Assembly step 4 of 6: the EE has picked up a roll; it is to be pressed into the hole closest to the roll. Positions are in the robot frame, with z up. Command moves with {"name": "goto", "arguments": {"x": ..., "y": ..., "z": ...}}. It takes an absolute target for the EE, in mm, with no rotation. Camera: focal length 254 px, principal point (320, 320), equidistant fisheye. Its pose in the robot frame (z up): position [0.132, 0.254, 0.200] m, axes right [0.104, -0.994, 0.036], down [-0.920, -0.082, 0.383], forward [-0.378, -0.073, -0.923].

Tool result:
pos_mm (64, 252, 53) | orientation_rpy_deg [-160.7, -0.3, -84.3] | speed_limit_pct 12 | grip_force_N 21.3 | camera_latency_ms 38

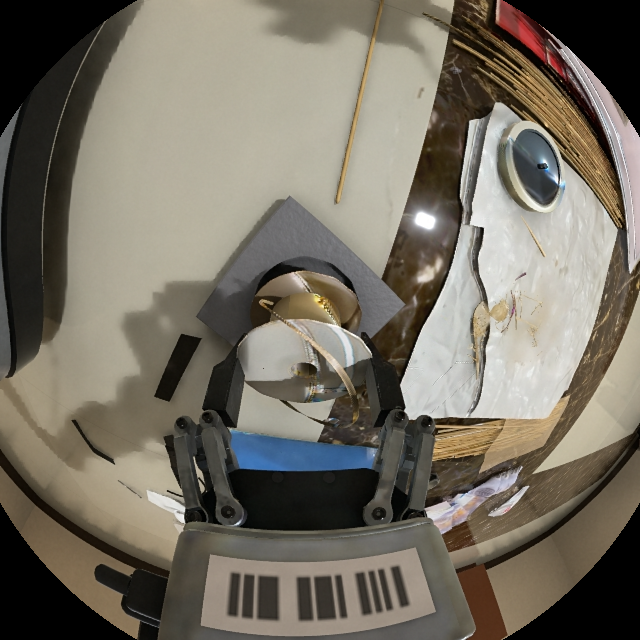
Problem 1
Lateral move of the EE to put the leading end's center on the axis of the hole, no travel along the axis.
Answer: {"name": "goto", "arguments": {"x": 64, "y": 253, "z": 53}}
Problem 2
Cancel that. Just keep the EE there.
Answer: {"name": "goto", "arguments": {"x": 64, "y": 252, "z": 53}}
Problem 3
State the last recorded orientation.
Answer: [-160.7, -0.3, -84.3]
